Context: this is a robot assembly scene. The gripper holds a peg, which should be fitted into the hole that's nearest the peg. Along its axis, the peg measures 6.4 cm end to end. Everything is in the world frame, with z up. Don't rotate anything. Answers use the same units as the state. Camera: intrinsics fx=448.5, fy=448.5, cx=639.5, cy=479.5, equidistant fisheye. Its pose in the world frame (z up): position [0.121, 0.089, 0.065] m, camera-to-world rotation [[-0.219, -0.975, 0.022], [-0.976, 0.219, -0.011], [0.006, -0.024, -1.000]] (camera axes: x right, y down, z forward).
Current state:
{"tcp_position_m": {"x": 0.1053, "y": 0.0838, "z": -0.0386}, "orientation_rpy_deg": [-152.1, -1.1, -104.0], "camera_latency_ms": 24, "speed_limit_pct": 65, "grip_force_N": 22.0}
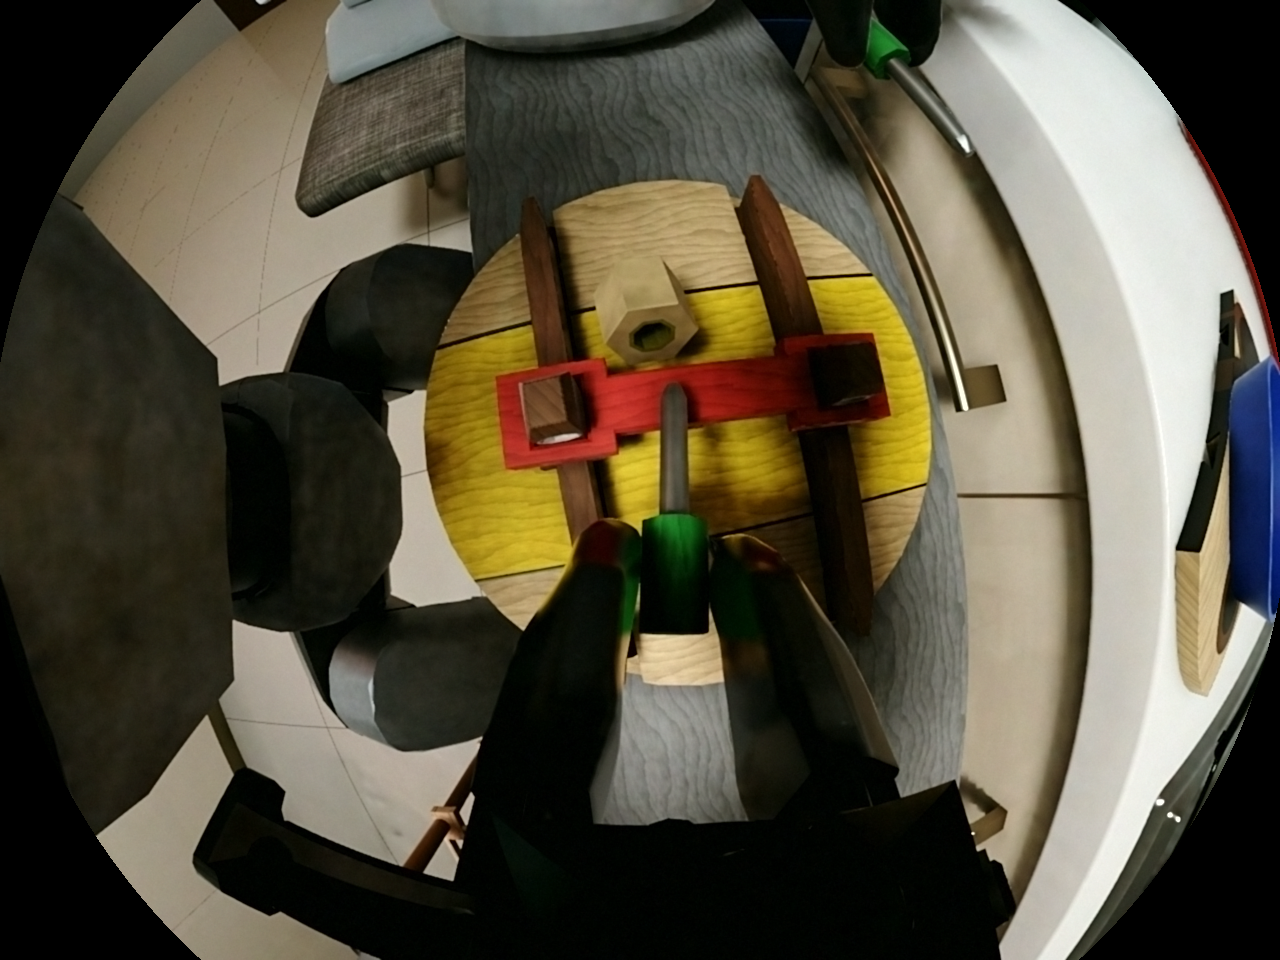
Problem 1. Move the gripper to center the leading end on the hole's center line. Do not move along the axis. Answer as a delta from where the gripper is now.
{"x": 0.0009, "y": 0.0019, "z": 0.0022}
